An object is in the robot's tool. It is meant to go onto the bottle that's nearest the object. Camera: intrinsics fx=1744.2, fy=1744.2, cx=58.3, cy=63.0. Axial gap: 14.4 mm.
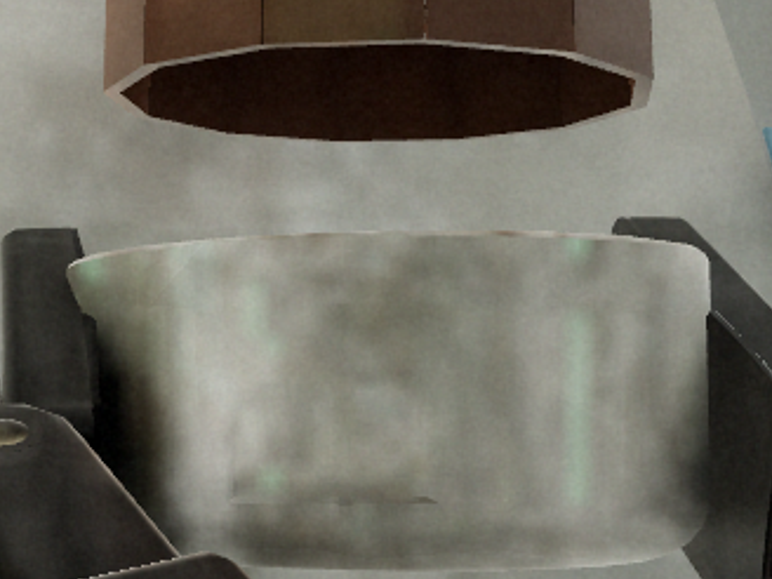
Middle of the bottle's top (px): (372, 101)
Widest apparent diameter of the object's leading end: 639 px
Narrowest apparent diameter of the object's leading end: 58 px
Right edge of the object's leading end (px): (704, 257)
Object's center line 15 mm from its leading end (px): (384, 440)
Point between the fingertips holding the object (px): (335, 297)
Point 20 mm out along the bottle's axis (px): (374, 329)
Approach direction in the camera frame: [0.03, -0.98, 0.20]
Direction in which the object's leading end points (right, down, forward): [0.00, -0.98, 0.20]
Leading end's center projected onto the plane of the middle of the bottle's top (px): (375, 101)

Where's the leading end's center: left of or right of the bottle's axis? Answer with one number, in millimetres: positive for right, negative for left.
+0.3

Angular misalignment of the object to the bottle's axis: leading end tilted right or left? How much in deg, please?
2 deg left

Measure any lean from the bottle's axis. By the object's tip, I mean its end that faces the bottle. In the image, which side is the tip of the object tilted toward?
Left
